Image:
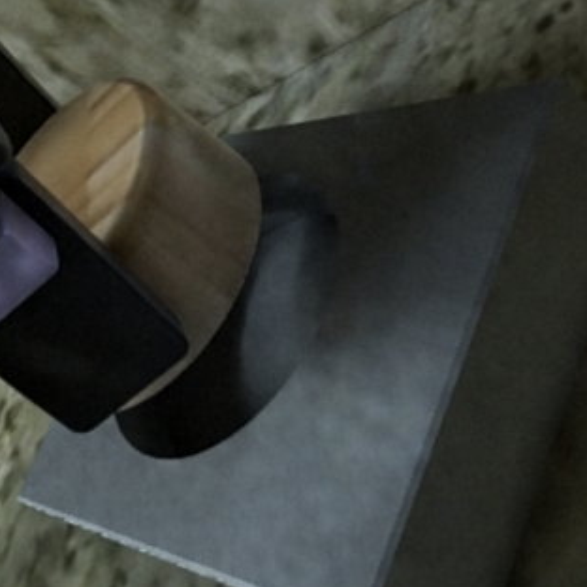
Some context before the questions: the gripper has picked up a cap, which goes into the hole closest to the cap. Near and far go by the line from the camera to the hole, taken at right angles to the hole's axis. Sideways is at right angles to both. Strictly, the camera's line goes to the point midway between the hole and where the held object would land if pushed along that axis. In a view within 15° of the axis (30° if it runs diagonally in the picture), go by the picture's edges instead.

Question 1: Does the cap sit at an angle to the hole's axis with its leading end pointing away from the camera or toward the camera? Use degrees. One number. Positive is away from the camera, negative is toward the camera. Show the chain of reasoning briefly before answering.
If it were straight, the cap would be seen about 61° from end-on
It's seen about 61° from end-on
Its back end leans 61 - 61 = 0°
So: 0
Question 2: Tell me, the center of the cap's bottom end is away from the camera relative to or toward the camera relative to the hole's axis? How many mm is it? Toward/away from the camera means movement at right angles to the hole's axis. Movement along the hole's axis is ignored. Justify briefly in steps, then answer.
Leading end at [155, 279], hole at [215, 310]
Gap along the axis ≈ 9.9 mm
Pushed straight in, it lands at [198, 306]
Its miss has a component of 16.7 px away from the camera
Scale that way ≈ 3.15 px/mm
Offset = 16.7 / 3.15 = 5.3 mm
So: Away, 5.3 mm
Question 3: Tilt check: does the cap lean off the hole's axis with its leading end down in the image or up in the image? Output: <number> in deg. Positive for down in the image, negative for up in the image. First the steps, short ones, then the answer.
Leading end at [155, 279]
10 mm back along its center line: [109, 249]
If it were straight, that would be at [109, 250]
The difference has a component of 0.1 px up in the image
At about 6.21 px/mm, that's 0.1 / 6.21 = 0.0 mm
Its back end leans asin(0.0 / 10) = 0° that way
So: 0
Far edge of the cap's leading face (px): [101, 244]
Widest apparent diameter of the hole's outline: 320 px
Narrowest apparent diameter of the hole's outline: 176 px
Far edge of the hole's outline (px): [150, 269]
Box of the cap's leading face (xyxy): [62, 152, 263, 414]
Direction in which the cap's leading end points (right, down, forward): [0.69, 0.43, 0.59]
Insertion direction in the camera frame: [0.68, 0.42, 0.59]
